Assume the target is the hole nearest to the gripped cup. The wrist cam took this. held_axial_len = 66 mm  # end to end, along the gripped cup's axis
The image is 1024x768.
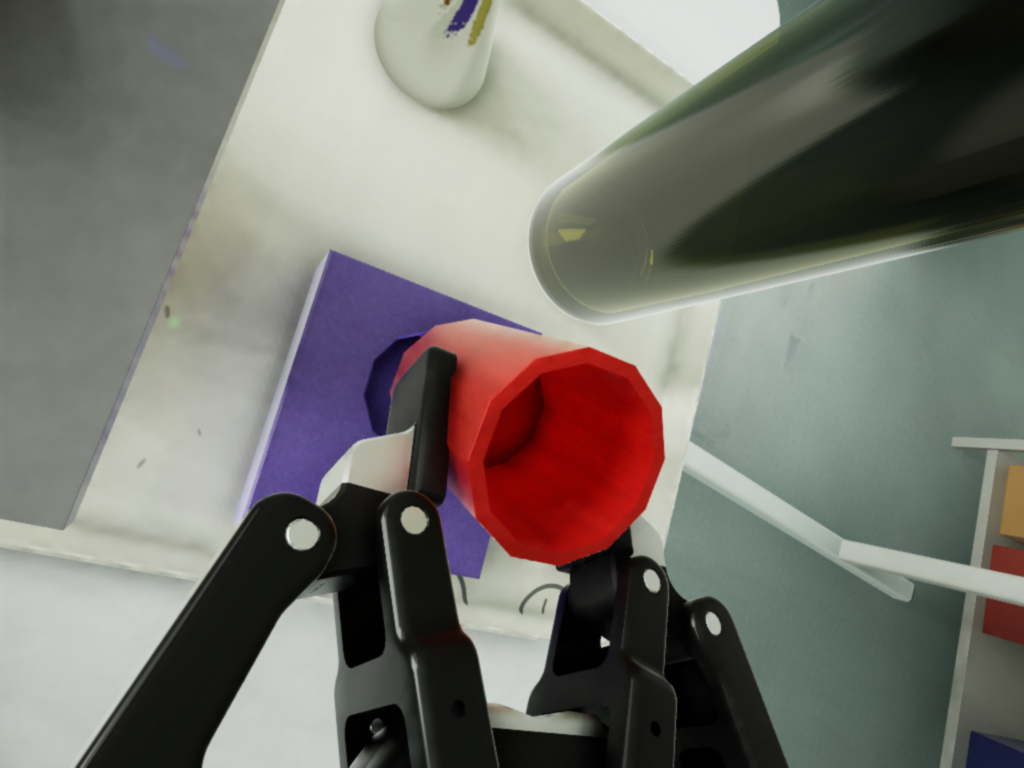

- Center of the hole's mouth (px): [430, 396]
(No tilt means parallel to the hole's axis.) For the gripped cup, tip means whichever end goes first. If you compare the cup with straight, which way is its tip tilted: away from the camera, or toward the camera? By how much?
Away from the camera, 3 degrees
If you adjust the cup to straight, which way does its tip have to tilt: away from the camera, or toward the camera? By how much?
Toward the camera, 3 degrees
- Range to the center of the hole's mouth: 20.6 cm
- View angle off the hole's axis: 19°
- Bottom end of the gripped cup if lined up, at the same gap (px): [464, 394]
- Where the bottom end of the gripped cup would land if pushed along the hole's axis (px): [431, 396]
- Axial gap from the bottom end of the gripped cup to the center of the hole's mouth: 30.9 mm
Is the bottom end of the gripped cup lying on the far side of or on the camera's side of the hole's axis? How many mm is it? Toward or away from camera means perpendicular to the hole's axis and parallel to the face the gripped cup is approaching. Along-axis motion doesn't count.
0.2 mm to the far side
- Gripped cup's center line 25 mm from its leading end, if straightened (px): [501, 392]
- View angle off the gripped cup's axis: 23°
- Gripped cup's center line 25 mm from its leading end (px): [496, 413]
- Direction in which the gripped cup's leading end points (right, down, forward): [-0.40, -0.18, 0.90]
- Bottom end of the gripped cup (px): [465, 394]
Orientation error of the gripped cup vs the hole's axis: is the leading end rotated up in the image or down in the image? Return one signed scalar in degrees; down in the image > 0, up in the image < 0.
-12
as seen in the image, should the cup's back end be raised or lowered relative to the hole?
it should be raised.
